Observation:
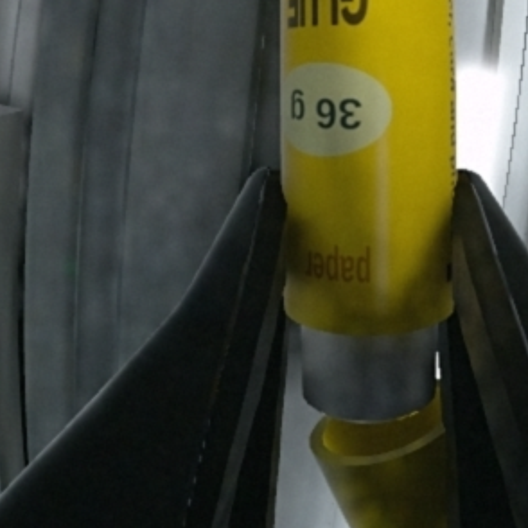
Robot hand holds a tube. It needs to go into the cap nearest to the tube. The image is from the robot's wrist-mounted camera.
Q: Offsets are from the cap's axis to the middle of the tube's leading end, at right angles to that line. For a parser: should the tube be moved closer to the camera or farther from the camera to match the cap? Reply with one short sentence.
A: It should be moved farther from the camera.

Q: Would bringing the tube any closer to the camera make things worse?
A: Yes

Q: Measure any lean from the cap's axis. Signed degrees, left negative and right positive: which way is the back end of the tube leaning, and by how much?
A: +19°

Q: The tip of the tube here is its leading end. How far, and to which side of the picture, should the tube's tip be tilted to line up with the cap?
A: 19° to the right

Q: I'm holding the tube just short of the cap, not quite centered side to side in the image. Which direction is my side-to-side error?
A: Leftward.

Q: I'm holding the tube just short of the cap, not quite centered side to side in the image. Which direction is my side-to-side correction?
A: Rightward.

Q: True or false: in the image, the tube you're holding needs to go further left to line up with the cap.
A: False
